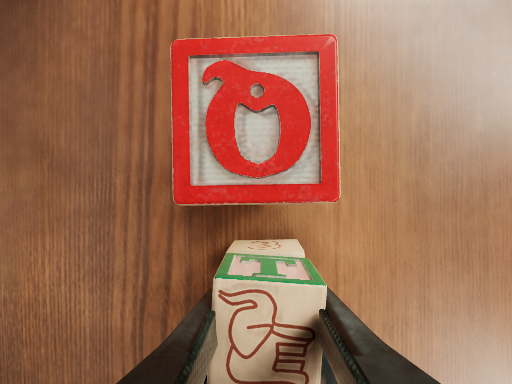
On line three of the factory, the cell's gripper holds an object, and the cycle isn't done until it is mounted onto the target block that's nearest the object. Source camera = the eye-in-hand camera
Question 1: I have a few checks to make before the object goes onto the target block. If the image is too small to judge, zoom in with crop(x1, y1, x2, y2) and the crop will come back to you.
crop(180, 204, 360, 384)
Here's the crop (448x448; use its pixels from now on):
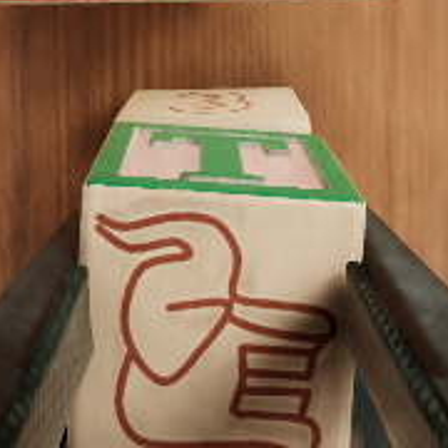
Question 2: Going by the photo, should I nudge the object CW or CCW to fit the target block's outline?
Nudge it 5° CCW.
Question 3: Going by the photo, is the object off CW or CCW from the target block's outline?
It's off 5° CW.
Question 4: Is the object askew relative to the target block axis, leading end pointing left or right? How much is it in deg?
1 degree left
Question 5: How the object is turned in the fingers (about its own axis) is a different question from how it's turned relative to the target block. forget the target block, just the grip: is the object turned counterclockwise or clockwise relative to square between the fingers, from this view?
clockwise
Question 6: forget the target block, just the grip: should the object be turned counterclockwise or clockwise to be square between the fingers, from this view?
counterclockwise
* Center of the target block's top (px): (213, 218)
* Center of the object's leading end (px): (211, 231)
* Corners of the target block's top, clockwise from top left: (110, 120), (312, 117), (317, 316), (115, 318)
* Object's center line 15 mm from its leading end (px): (212, 276)
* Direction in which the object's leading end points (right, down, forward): [0.01, -0.02, 1.00]
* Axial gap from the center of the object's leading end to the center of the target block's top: 6.0 mm
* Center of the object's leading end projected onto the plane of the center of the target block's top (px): (211, 217)
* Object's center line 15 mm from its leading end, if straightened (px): (209, 273)
